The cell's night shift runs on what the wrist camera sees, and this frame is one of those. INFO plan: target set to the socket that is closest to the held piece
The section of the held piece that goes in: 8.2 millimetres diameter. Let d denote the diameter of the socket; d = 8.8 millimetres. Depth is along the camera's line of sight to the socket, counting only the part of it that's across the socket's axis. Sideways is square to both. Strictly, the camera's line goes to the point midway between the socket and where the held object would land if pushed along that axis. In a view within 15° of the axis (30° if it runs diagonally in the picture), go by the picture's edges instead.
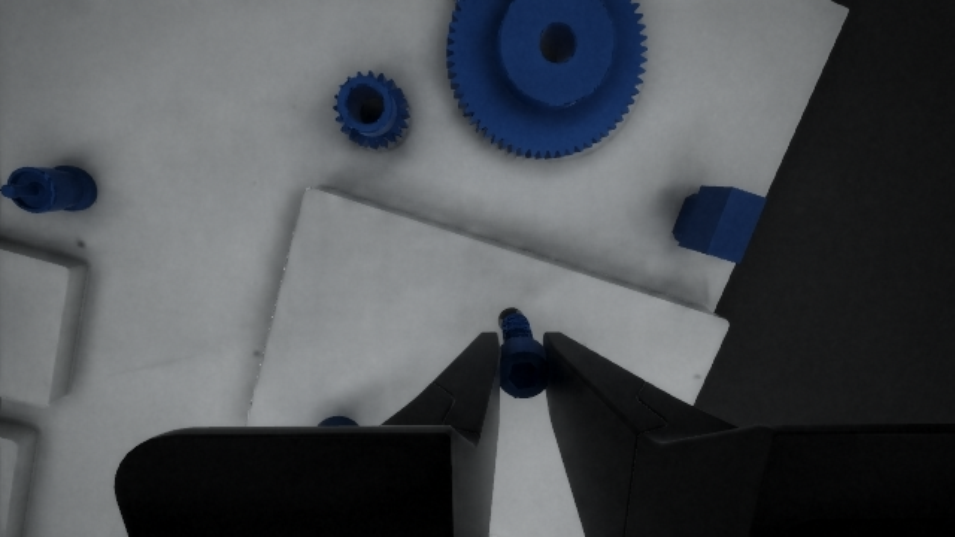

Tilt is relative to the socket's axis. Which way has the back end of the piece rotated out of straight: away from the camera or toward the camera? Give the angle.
Away from the camera, 2°
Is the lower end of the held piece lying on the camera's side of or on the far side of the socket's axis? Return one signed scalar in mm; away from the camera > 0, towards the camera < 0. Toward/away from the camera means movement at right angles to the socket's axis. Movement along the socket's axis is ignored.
-5
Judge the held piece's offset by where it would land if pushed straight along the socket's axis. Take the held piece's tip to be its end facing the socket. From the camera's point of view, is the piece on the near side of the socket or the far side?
The near side.
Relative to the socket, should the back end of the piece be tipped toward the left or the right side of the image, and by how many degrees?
Toward the right side, 6 degrees
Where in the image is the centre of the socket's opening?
(511, 320)
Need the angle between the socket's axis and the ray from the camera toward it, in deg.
21
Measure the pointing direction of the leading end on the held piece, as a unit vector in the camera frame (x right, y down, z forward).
[0.00, -0.29, 0.96]
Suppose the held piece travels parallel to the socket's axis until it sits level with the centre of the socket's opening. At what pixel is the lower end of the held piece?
(506, 307)
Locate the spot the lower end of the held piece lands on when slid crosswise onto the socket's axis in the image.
(520, 339)
